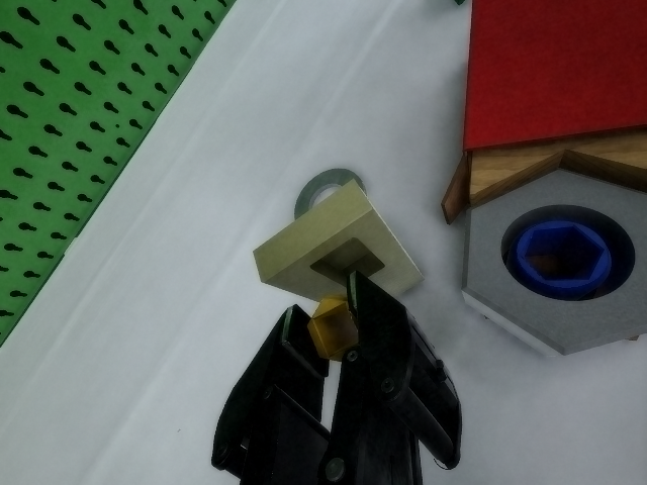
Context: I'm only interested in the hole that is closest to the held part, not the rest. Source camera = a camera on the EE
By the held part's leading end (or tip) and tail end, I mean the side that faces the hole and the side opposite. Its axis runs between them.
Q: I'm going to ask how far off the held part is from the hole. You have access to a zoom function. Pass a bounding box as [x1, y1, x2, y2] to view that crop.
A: [190, 170, 430, 410]
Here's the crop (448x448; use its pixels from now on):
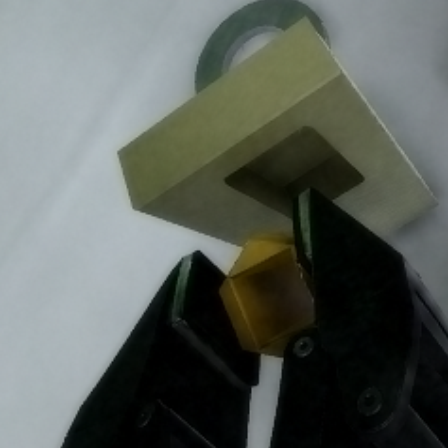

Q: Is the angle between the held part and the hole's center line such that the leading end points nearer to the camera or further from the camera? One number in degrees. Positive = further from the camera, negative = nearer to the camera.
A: -15

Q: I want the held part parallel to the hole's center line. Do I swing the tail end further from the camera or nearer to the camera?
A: nearer

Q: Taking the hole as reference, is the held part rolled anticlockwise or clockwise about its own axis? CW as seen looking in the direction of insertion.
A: anticlockwise

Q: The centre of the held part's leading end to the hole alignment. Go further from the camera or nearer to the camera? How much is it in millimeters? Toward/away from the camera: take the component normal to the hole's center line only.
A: 4.0 mm further

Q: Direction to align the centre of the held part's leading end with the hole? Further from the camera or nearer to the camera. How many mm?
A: 4.0 mm further

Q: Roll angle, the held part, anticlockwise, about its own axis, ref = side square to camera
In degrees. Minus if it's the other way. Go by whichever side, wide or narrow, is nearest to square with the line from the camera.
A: 19
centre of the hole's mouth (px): (301, 180)
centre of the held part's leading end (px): (282, 232)
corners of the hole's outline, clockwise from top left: (219, 181), (308, 123), (366, 179), (296, 222)
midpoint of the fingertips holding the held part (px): (276, 261)
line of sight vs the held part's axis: 83 degrees
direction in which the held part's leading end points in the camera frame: [-0.41, -0.86, 0.31]
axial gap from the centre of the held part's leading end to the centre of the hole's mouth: 13.5 mm
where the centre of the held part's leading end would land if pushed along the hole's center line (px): (264, 191)
